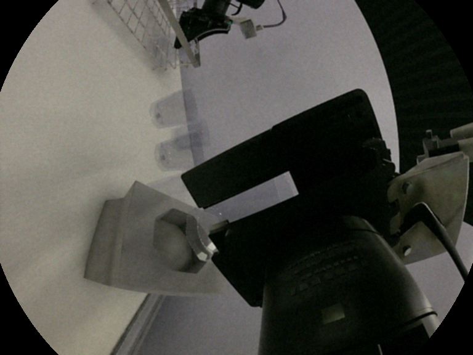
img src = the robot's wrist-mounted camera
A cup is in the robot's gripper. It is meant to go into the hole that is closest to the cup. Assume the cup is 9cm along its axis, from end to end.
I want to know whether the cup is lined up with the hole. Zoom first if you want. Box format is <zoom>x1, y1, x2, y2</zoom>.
<zoom>110, 170, 240, 300</zoom>
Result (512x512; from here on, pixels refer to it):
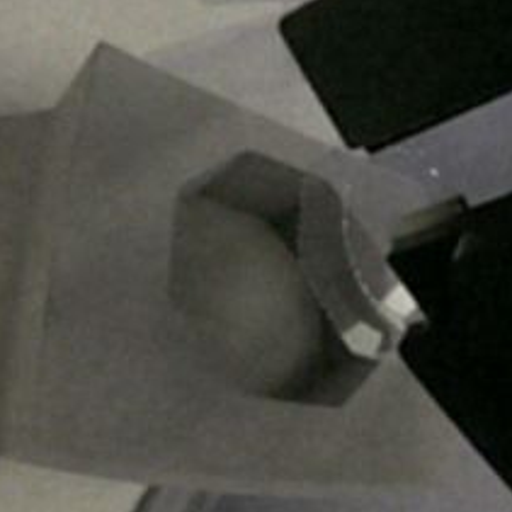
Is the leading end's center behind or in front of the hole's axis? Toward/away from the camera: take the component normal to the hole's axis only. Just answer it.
behind
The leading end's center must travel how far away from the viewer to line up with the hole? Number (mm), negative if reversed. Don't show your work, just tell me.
-13.7
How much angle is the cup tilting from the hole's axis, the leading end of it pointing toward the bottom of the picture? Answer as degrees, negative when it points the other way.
-10
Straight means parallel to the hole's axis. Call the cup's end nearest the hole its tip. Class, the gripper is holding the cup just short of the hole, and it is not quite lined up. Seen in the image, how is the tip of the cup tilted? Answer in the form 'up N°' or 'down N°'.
up 10°
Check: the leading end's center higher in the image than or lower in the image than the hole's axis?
lower
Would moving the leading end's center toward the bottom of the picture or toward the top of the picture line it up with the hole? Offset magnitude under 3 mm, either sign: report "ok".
up
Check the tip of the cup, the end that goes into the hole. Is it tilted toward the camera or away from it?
Toward the camera
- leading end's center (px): (384, 248)
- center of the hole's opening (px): (289, 275)
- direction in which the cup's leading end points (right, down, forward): [-0.84, 0.38, 0.37]
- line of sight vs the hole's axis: 40°
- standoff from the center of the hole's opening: 23.2 mm
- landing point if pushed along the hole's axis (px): (331, 276)
